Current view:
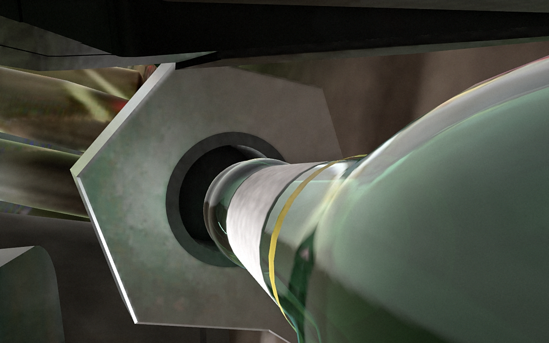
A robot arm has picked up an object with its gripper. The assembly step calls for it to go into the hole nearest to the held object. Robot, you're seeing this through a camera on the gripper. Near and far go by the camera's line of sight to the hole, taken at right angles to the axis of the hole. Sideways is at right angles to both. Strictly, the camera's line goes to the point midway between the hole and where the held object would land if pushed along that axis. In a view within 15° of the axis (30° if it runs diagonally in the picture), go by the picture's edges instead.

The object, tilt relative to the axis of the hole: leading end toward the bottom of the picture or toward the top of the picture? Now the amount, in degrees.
up, 0.1°
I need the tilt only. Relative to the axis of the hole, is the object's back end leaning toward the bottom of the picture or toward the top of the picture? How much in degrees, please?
down, 0.1°
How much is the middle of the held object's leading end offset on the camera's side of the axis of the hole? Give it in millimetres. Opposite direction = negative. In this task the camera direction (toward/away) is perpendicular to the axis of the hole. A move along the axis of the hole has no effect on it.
-4
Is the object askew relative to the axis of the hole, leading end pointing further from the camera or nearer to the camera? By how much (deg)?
further, 0.3°
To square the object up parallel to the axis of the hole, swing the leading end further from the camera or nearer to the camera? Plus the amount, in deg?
nearer, 0.3°
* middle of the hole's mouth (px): (233, 200)
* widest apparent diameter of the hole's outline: 111 px
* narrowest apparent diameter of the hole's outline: 104 px
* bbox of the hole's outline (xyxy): [178, 144, 284, 254]
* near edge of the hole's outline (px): (183, 180)
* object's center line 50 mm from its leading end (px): (329, 241)
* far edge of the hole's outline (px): (280, 218)
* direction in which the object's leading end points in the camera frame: [-0.37, -0.08, 0.92]
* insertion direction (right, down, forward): [-0.38, -0.08, 0.92]
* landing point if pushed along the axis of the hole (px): (246, 207)
